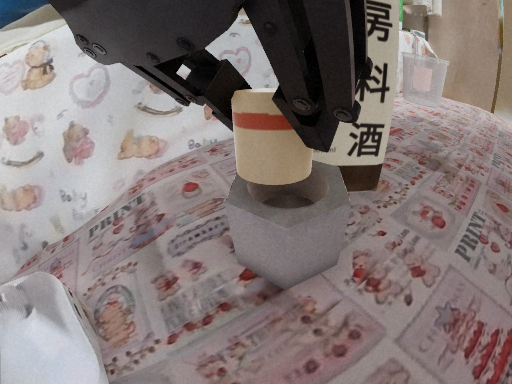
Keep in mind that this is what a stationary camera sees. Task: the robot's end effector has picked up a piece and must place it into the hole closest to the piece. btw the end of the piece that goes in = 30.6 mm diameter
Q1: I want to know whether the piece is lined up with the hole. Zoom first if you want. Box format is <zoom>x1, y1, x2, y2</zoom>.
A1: <zoom>160, 50, 360, 250</zoom>
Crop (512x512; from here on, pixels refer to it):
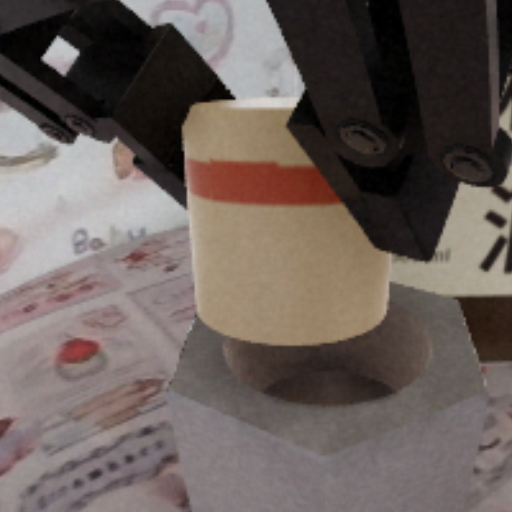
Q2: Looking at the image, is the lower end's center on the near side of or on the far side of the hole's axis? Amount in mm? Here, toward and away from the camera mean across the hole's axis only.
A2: far side, 1.1 mm
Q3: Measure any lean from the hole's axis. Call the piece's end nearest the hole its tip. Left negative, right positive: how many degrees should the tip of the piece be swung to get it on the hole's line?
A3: 2°
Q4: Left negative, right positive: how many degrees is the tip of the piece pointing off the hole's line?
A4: -2°
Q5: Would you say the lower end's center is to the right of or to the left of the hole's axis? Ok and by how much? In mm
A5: left, 5.6 mm
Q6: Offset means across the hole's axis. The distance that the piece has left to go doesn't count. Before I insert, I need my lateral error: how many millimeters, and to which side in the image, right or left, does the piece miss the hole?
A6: 5.6 mm, left
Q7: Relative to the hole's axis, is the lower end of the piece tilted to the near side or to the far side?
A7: near side
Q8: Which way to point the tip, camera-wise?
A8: Away from the camera.
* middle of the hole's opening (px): (328, 339)
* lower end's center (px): (291, 303)
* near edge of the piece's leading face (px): (290, 345)
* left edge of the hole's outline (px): (223, 342)
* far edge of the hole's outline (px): (324, 289)
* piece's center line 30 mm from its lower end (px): (289, 109)
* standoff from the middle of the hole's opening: 6.3 mm
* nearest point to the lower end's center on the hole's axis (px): (327, 305)
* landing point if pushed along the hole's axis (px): (293, 336)
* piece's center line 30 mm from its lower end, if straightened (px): (279, 113)
